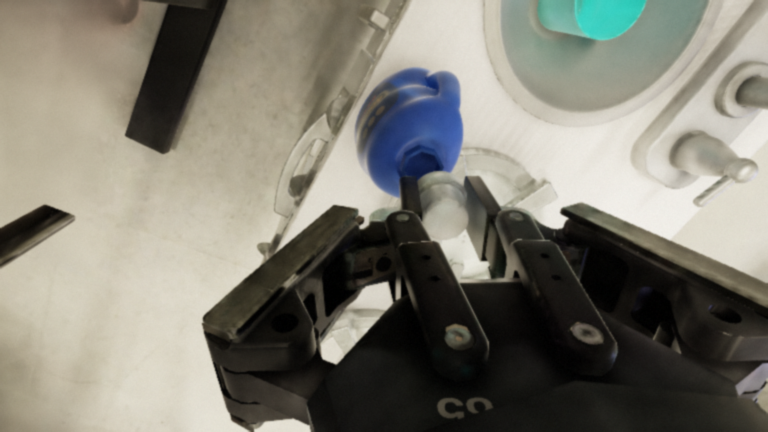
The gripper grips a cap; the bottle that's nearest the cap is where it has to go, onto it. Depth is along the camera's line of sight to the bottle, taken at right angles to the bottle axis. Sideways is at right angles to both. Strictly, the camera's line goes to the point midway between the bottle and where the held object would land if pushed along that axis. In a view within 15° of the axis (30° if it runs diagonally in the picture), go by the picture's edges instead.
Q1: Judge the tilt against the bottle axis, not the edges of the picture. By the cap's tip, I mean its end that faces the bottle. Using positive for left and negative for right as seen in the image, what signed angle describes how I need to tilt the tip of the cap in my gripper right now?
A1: 5.7°
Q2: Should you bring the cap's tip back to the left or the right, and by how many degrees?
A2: The left, 5.7°
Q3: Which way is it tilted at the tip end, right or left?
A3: right
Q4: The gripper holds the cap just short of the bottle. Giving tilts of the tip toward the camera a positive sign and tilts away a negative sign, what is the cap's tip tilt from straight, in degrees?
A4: +3.0°
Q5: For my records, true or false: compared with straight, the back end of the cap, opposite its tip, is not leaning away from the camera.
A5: False
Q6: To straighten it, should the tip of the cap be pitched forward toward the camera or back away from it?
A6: The tip should be pitched back away from the camera.
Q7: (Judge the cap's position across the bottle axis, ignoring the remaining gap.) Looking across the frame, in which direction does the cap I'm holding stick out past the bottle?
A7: To the right.
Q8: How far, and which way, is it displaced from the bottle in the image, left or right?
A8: 1 mm right
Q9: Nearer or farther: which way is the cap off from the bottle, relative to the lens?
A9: Farther
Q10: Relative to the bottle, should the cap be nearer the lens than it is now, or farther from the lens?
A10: Nearer
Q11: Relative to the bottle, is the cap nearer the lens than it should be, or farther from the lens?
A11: Farther
